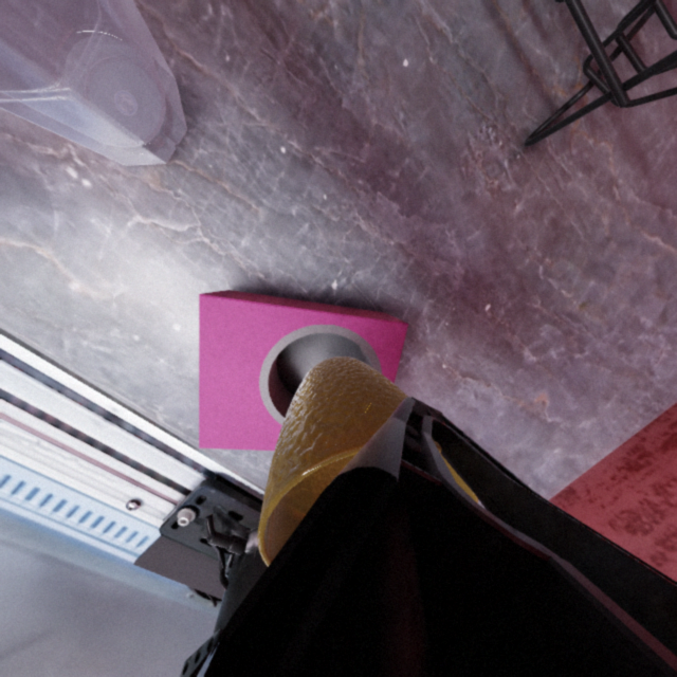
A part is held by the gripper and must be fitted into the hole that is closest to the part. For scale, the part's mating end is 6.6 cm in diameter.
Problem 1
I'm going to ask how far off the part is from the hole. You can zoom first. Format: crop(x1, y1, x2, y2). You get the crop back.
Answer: crop(170, 270, 440, 540)
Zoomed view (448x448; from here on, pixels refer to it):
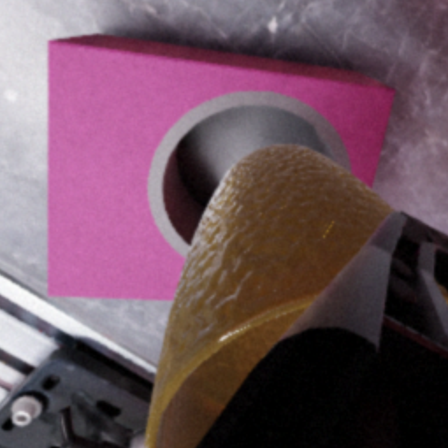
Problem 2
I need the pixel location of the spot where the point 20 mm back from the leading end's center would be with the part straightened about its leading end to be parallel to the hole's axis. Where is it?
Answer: (287, 227)
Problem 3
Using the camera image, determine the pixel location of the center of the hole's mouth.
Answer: (253, 190)
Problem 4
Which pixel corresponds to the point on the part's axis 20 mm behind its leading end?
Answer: (288, 232)
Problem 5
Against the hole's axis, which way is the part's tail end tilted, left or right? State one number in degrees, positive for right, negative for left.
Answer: 0
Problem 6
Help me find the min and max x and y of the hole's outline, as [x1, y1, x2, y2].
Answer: [162, 105, 339, 265]
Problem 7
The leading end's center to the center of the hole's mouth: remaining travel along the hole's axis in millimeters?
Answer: 3 mm
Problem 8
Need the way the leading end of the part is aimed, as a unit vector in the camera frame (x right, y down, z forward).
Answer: [-0.14, -0.35, 0.93]
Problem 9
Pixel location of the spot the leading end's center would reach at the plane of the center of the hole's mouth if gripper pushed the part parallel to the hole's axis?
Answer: (279, 195)
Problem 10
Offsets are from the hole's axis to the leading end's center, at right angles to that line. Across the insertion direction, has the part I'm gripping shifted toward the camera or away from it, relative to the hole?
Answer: It has shifted away from the camera.
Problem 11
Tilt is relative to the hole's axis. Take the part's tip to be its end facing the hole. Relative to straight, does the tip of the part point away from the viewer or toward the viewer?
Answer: toward
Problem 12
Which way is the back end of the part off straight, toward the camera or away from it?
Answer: Away from the camera, by 5°.
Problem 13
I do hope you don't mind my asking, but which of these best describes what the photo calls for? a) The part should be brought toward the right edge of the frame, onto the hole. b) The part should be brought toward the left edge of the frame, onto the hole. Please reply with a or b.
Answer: b
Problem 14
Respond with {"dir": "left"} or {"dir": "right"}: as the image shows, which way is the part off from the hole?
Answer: {"dir": "right"}
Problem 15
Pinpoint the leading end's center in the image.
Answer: (280, 199)
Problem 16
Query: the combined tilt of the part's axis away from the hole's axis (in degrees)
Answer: 5
